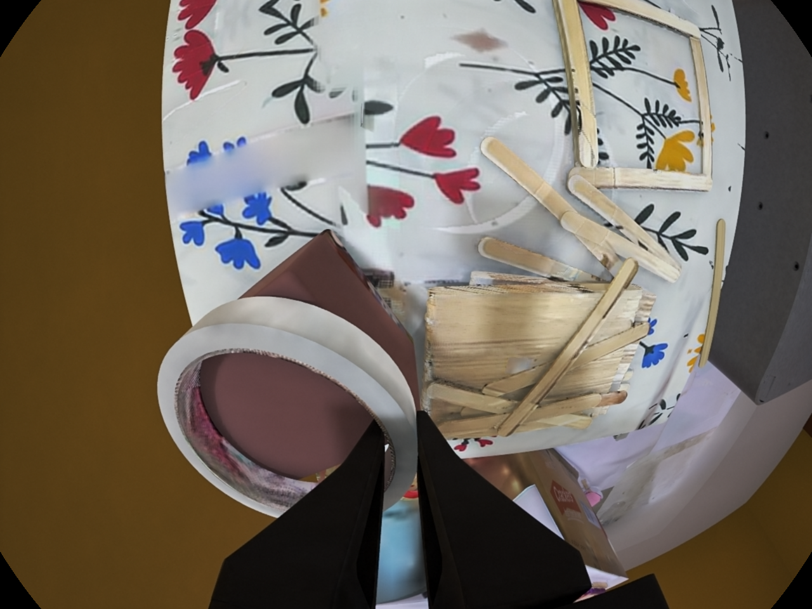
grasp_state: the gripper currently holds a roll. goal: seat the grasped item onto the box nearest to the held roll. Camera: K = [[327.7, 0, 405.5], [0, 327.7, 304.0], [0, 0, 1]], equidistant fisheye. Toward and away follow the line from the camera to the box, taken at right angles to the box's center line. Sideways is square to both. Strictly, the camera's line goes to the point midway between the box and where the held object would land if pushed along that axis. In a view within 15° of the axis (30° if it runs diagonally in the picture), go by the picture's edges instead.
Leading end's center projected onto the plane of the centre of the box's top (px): (291, 414)
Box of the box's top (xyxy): [160, 272, 424, 487]
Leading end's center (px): (290, 419)
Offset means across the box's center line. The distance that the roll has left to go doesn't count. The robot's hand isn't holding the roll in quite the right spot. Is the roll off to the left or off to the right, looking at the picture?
It's off to the right.
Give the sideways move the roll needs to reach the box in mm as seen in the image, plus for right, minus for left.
-5.2 mm
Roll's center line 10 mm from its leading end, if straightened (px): (284, 438)
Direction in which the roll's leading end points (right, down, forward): [-0.02, -0.40, 0.91]
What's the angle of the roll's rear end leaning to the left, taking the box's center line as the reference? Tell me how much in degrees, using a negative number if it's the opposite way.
+1
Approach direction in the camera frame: [-0.03, -0.41, 0.91]
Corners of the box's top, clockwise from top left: (160, 381), (286, 272), (424, 430), (281, 487)
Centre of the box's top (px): (279, 410)
